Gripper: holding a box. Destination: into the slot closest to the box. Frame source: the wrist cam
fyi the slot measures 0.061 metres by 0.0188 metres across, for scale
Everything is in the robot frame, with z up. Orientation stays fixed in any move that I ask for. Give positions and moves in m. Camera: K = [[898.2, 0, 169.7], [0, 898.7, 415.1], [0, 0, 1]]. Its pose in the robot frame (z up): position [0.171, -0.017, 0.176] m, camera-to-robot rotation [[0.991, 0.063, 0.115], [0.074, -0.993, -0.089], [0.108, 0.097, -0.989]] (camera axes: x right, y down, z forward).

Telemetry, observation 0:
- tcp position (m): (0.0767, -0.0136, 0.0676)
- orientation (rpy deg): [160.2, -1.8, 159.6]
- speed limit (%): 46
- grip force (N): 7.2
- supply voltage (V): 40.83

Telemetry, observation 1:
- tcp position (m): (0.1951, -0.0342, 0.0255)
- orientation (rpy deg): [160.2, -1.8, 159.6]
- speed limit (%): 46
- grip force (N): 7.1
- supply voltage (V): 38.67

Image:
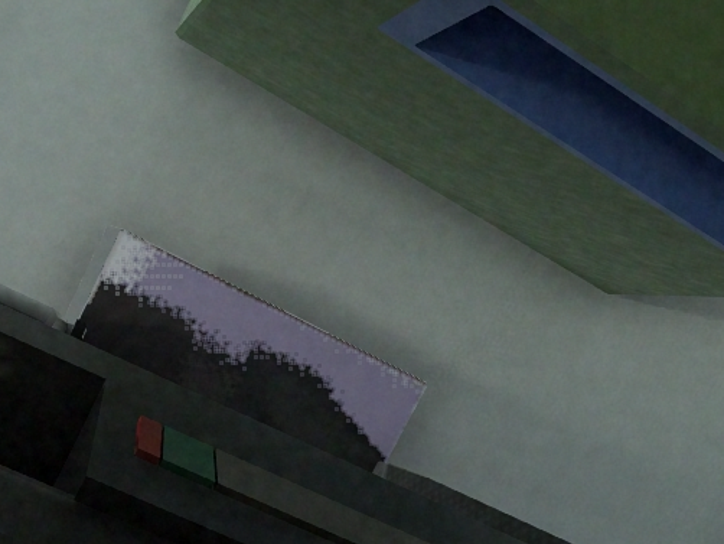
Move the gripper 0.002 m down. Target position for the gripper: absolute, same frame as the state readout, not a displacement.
(0.1951, -0.0342, 0.0235)

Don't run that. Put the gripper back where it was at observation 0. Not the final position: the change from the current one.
(-0.1184, 0.0206, 0.0421)

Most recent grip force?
7.1 N

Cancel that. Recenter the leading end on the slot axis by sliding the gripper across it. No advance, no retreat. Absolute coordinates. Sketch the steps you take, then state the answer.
Now at (0.1951, -0.0342, 0.0255)
Move by (0.0262, -0.0104, 0.0351)
x: 0.1951 + 0.0262 = 0.2213
y: -0.0342 - 0.0104 = -0.0446
z: 0.0255 + 0.0351 = 0.0606
=> (0.2213, -0.0446, 0.0606)
